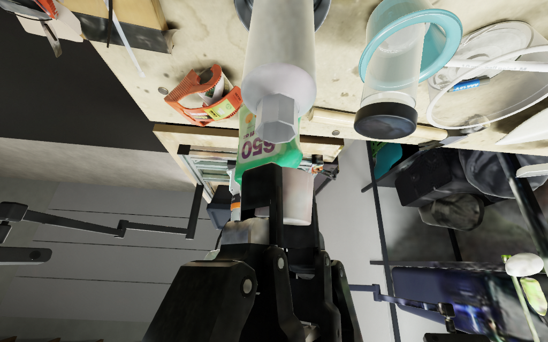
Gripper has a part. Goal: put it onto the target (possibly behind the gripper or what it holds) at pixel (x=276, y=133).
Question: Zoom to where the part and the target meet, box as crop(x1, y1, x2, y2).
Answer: crop(240, 110, 350, 220)
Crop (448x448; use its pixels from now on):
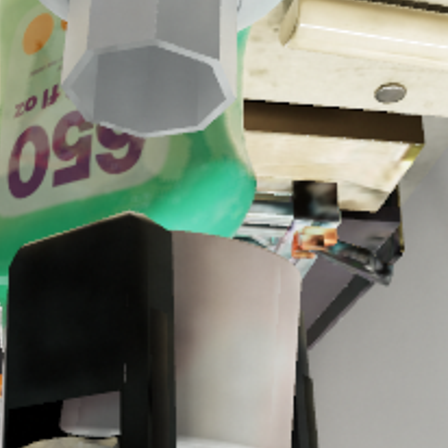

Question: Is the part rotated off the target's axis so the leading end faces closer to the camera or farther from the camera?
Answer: closer

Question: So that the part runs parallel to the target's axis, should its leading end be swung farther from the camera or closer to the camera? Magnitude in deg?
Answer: farther, 5°

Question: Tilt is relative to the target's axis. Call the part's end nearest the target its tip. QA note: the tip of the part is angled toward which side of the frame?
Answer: Right

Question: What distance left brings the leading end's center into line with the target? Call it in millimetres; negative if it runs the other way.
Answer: +6

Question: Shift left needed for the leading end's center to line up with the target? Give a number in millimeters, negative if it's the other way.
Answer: +6
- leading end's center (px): [184, 268]
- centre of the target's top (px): [148, 93]
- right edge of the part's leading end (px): [299, 280]
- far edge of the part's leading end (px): [180, 297]
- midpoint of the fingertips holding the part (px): [168, 273]
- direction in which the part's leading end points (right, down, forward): [0.12, -0.94, 0.31]
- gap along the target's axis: 29 mm
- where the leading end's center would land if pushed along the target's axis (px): [189, 93]
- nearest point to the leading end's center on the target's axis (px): [139, 267]
